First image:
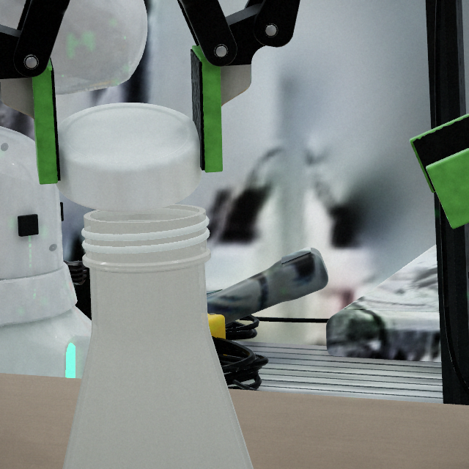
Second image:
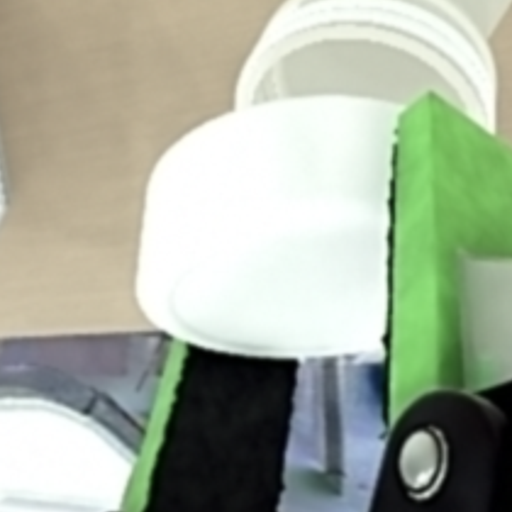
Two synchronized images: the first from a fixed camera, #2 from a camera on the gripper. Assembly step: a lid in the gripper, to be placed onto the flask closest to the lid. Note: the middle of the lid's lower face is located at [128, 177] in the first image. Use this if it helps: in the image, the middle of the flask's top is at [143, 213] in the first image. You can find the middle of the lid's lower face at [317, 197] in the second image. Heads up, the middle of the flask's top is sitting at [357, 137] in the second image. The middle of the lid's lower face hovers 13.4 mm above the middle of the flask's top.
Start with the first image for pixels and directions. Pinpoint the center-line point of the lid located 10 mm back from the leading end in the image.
[127, 153]

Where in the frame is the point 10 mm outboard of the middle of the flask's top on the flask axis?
[142, 186]

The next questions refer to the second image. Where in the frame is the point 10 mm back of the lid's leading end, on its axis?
[321, 251]

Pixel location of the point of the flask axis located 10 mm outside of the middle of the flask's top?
[346, 174]

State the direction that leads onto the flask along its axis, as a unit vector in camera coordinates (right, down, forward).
[0.19, -0.63, 0.76]

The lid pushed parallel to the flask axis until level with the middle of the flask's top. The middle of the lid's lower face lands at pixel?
[334, 147]

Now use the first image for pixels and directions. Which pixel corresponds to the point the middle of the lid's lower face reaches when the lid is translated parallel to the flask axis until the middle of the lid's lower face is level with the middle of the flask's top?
[129, 213]

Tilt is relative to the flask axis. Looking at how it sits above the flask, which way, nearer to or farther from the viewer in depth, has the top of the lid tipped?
Toward the viewer

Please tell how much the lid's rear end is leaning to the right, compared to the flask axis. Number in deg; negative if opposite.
1

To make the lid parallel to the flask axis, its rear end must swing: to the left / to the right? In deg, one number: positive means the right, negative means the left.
-1
